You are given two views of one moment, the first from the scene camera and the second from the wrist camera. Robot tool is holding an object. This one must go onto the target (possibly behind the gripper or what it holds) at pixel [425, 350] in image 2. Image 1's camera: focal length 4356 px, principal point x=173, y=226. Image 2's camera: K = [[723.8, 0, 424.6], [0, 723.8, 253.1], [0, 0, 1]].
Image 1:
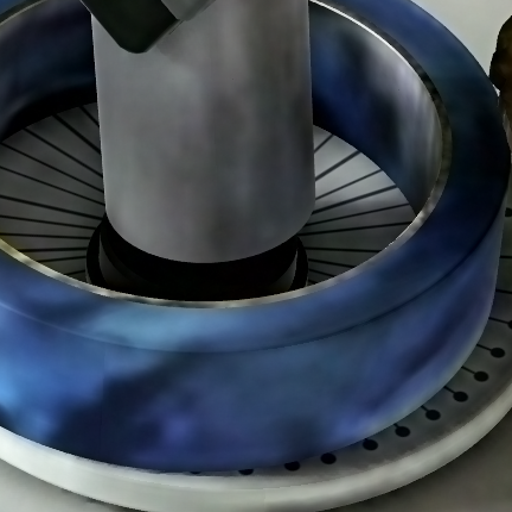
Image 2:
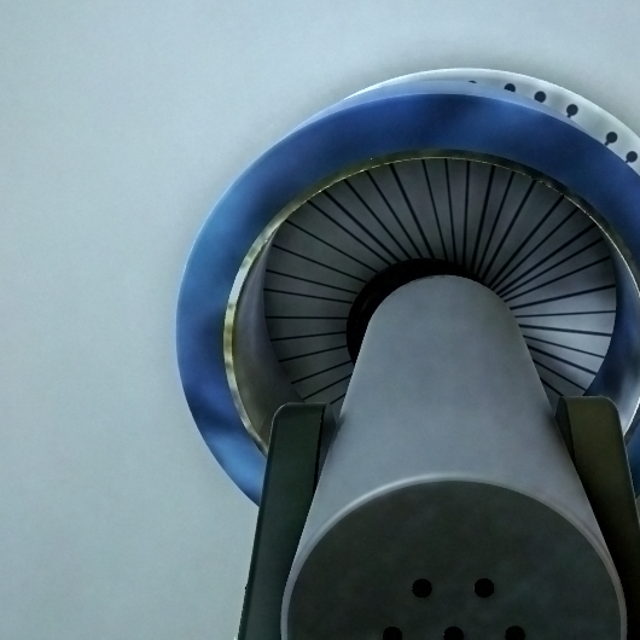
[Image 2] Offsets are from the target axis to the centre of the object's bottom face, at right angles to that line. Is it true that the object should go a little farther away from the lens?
Yes
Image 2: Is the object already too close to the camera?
Yes
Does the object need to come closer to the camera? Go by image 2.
No.
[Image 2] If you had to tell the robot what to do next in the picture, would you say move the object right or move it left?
I'd say move it left.
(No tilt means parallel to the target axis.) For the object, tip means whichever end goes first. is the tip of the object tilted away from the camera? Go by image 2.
yes
